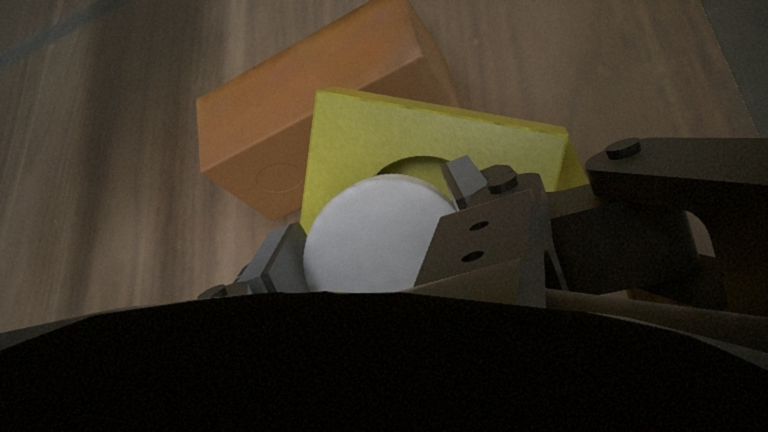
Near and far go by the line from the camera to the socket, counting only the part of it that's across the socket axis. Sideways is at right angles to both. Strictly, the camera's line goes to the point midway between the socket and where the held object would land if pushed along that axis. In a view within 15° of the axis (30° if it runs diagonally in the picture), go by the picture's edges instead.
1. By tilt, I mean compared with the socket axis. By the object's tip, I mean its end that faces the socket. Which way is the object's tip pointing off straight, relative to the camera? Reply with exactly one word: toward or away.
away
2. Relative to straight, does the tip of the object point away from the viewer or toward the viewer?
away
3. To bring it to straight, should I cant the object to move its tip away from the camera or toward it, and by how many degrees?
Tip toward the camera, 11°
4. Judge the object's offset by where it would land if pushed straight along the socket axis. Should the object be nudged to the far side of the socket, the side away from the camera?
Yes
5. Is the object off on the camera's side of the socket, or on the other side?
the camera's side
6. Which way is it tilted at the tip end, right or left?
left
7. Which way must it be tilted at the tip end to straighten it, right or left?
right
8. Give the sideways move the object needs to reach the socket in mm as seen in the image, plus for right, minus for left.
+4.1 mm
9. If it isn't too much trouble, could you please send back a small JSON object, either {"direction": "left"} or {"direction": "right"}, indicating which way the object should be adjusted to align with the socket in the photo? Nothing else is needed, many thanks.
{"direction": "right"}
